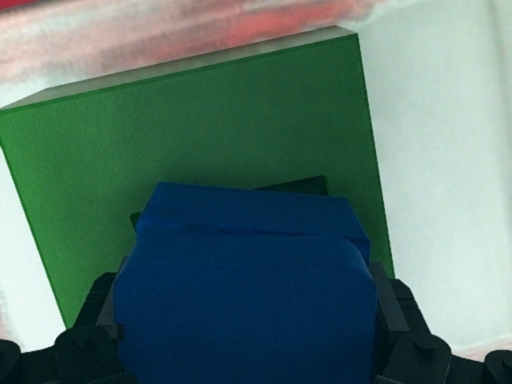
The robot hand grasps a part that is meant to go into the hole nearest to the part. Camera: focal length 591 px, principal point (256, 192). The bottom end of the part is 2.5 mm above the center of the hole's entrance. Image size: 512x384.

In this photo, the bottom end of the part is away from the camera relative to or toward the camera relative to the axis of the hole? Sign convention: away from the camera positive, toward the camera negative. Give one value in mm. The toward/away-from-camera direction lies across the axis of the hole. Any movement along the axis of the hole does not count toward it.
-4
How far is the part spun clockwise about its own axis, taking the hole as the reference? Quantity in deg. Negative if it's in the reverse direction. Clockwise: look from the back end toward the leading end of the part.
17
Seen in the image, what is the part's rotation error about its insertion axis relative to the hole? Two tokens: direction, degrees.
clockwise 17
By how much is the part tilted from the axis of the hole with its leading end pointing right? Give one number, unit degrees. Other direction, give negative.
-1
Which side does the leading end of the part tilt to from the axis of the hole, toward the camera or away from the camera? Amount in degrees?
away, 1 degree
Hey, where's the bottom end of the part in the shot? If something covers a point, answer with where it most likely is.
(251, 270)
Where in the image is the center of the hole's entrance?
(252, 276)
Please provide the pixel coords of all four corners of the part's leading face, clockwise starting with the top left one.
(158, 180), (358, 197), (335, 352), (151, 338)
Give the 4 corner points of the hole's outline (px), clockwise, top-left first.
(129, 213), (337, 172), (366, 335), (176, 370)
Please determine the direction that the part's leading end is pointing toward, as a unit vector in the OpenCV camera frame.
[-0.01, -0.29, 0.96]
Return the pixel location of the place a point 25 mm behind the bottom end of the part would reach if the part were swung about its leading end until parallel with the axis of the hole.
(250, 307)
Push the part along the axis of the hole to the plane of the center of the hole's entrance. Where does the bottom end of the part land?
(251, 267)
